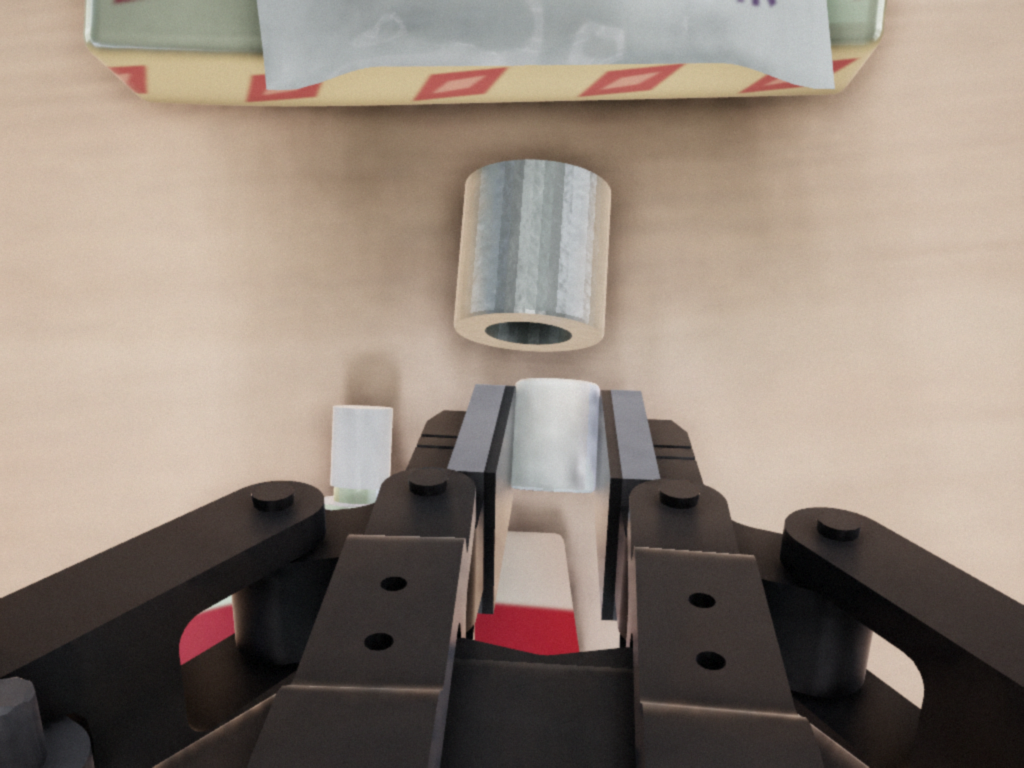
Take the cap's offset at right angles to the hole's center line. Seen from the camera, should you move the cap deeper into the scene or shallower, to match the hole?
Deeper
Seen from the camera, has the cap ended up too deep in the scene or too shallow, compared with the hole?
Too shallow
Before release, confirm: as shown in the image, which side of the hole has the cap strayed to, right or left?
Right
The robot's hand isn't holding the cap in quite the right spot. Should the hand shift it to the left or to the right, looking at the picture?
It should shift it to the left.
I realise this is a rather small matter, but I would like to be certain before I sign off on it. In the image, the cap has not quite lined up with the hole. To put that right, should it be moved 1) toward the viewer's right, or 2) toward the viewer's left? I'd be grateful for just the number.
2
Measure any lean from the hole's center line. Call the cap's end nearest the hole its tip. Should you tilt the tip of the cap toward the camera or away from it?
away
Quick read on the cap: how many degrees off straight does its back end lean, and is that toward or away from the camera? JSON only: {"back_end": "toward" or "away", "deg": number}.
{"back_end": "away", "deg": 6.2}
